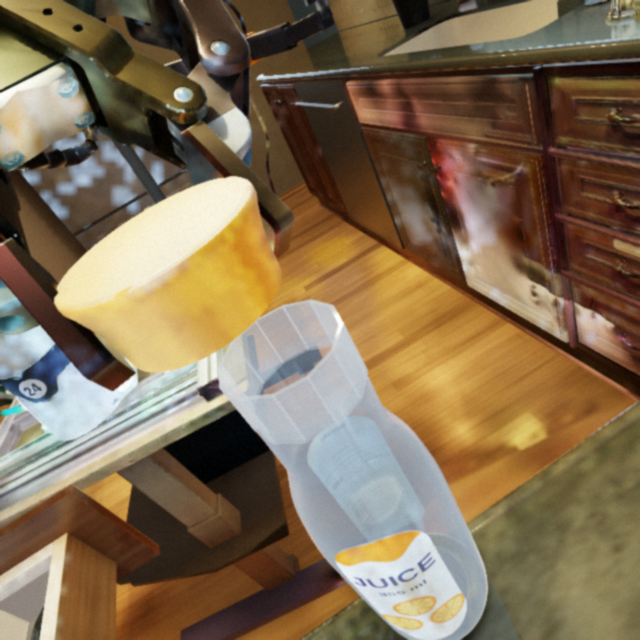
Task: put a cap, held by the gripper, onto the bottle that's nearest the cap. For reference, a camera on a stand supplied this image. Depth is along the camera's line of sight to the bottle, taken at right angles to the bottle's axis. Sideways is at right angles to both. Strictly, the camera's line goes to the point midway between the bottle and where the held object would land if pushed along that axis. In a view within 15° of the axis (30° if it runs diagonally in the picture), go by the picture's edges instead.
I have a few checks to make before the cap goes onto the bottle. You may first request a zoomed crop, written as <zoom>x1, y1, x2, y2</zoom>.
<zoom>50, 170, 420, 540</zoom>
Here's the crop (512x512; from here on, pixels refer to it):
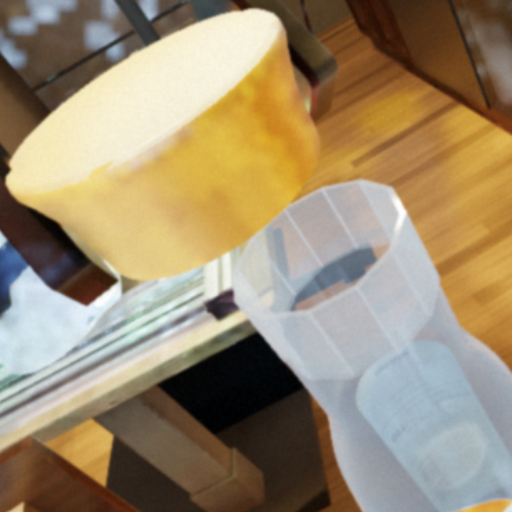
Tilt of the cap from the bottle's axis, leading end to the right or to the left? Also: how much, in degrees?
0°
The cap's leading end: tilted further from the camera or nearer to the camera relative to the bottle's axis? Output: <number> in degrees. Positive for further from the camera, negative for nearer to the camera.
0
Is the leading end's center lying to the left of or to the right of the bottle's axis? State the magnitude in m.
0.0106 m left
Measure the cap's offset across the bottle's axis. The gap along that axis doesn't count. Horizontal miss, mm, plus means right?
-10.6 mm
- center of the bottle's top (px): [315, 242]
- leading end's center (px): [215, 191]
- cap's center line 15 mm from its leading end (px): [169, 129]
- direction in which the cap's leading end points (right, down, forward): [0.41, 0.73, 0.55]
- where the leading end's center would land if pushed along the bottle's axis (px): [272, 269]
